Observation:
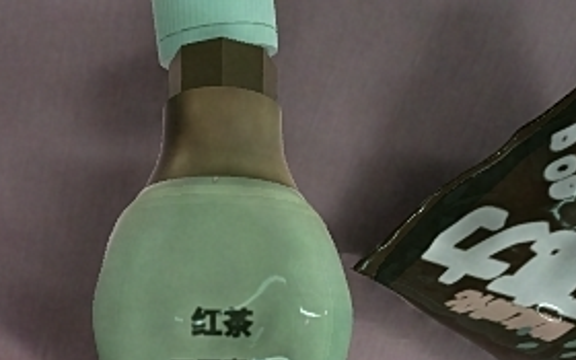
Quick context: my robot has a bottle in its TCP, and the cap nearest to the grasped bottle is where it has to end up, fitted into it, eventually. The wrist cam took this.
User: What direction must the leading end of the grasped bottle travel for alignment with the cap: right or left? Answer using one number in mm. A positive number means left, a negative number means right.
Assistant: 1
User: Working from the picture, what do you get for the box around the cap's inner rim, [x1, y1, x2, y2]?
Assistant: [168, 45, 270, 70]
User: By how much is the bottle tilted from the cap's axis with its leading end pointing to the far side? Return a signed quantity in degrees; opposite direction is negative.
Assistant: 16
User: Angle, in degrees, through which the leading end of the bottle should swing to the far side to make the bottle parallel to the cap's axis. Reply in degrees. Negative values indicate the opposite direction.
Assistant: -16
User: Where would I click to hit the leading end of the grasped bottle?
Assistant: (223, 66)
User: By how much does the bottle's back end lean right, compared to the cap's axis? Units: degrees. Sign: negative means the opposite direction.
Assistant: -7
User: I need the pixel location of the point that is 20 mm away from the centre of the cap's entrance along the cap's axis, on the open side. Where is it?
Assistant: (228, 142)
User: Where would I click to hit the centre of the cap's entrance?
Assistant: (219, 58)
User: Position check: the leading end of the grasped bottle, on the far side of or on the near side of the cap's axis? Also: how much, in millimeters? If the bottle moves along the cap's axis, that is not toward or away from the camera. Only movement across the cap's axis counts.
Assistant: Can't tell exactly from this view: probably between 25 mm to the near side and 14 mm to the near side. A closer look or another angle would help.
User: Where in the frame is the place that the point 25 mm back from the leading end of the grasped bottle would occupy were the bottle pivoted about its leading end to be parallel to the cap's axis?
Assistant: (235, 179)
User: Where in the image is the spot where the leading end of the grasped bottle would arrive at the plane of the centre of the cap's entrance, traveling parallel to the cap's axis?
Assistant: (220, 43)
